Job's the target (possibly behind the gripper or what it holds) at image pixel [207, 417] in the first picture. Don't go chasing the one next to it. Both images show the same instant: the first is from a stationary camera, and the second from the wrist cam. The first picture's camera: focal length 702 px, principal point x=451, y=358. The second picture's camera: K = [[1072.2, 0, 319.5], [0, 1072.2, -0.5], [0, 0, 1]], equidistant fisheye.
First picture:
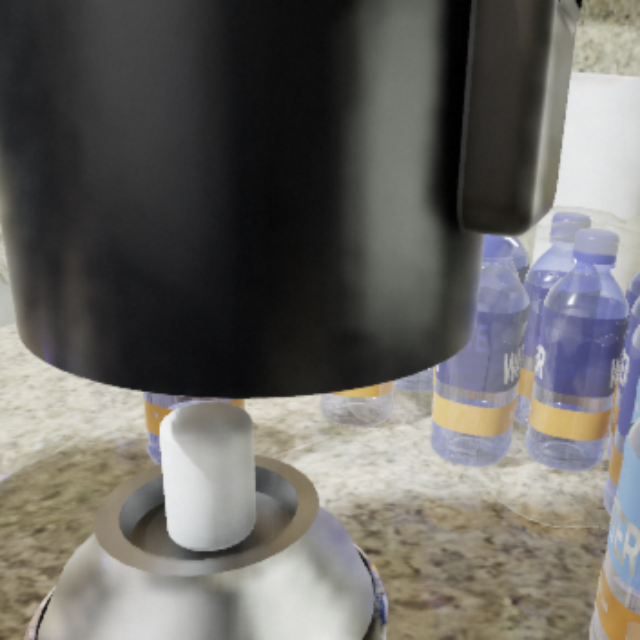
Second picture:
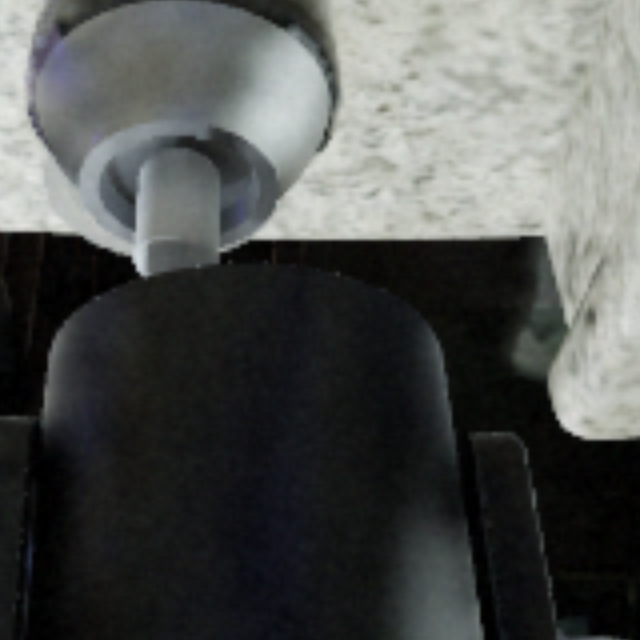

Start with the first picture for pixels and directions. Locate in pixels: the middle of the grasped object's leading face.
x=264, y=310

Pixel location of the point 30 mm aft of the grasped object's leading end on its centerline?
x=259, y=38

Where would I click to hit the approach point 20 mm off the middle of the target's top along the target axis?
x=199, y=272

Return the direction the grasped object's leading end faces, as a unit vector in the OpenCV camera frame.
[-0.08, 0.93, 0.37]

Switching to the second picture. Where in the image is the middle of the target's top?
x=176, y=267

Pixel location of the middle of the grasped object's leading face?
x=245, y=377

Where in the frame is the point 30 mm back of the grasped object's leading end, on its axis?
x=251, y=591

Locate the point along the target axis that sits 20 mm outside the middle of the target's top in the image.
x=172, y=390

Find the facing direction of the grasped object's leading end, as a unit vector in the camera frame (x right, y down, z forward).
[-0.06, -0.63, 0.78]

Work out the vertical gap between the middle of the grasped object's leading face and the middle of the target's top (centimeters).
1.70 cm

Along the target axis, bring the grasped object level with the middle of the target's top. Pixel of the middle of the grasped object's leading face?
x=243, y=275

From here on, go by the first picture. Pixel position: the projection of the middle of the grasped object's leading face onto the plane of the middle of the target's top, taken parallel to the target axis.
x=267, y=434

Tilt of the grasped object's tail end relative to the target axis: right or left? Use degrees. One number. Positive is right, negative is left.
0

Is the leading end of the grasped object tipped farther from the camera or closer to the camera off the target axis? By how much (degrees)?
0 degrees

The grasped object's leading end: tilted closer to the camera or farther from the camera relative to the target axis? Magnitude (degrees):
0 degrees

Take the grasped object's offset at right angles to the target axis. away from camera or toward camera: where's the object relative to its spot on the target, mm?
toward camera, 5.9 mm

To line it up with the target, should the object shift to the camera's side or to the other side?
the other side

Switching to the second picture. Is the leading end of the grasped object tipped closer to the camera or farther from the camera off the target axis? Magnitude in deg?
0 degrees
